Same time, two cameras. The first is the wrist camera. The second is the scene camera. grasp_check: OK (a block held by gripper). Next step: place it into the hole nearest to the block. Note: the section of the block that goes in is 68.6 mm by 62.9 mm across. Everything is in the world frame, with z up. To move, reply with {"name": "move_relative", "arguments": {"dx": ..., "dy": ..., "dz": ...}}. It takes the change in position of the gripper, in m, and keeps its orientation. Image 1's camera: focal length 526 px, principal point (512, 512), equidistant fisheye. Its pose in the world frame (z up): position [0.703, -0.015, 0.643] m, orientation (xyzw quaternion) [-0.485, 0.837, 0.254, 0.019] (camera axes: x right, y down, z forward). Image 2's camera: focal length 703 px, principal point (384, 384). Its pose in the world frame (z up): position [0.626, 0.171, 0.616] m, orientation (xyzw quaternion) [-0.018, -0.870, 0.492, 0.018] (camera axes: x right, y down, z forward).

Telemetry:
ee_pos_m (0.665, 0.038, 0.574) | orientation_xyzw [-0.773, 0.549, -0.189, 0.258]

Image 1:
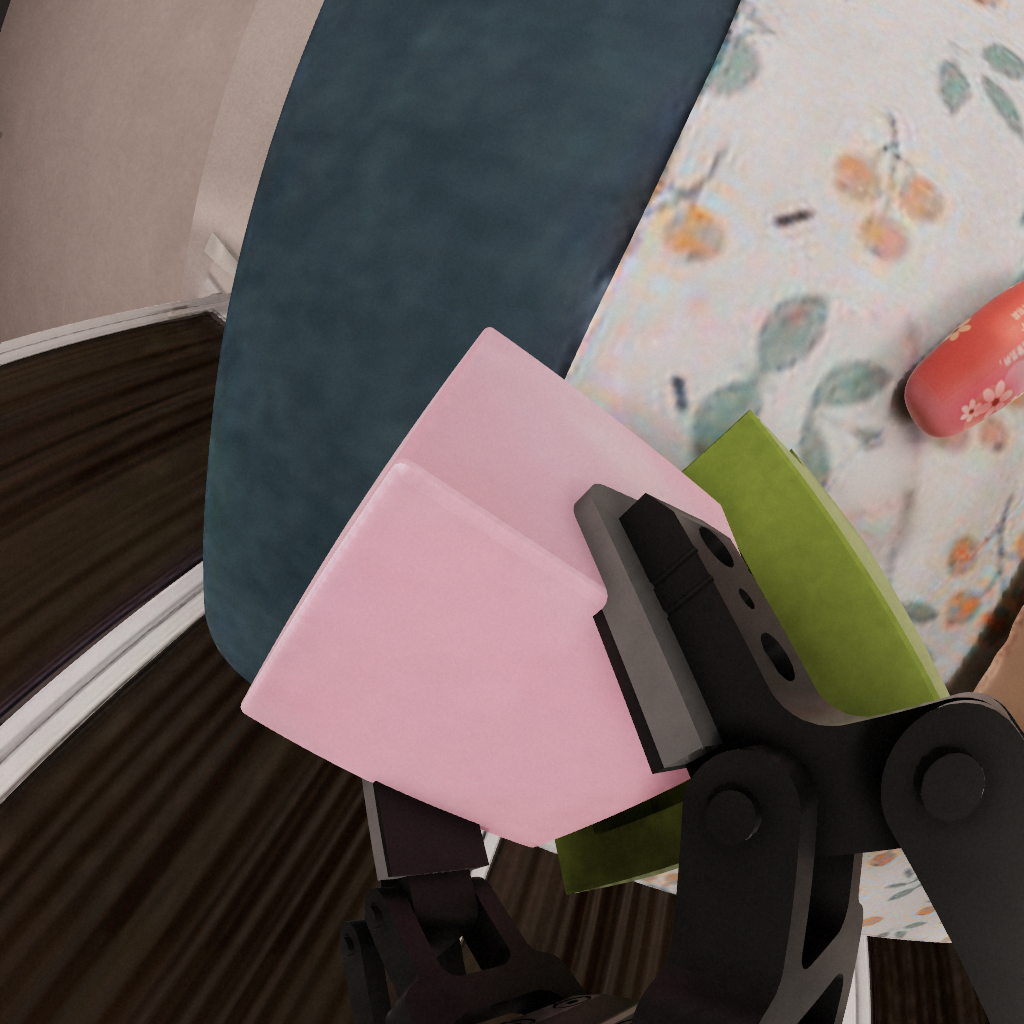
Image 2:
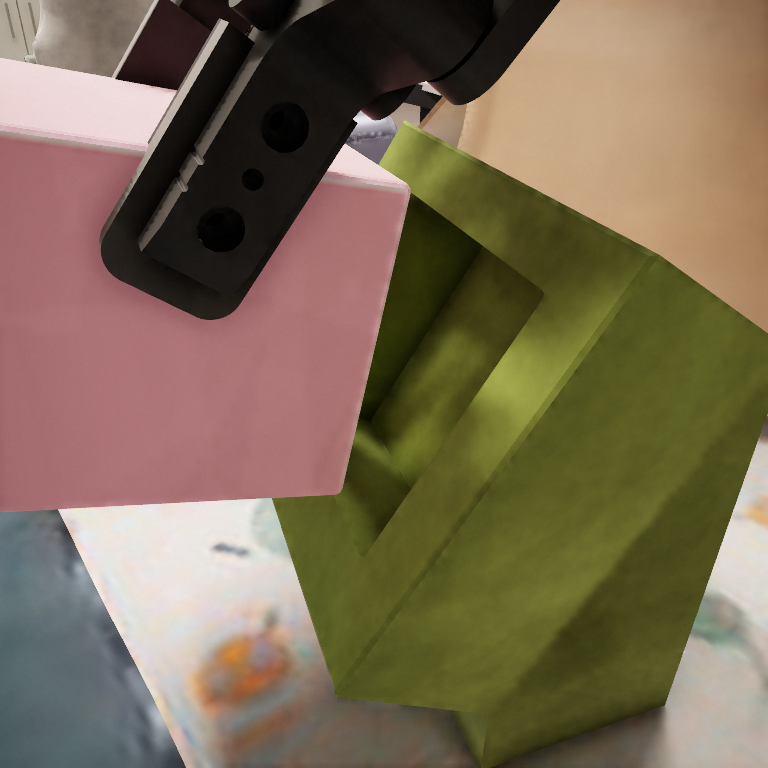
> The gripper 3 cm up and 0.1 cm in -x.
{"name": "move_relative", "arguments": {"dx": -0.001, "dy": 0.000, "dz": 0.030}}
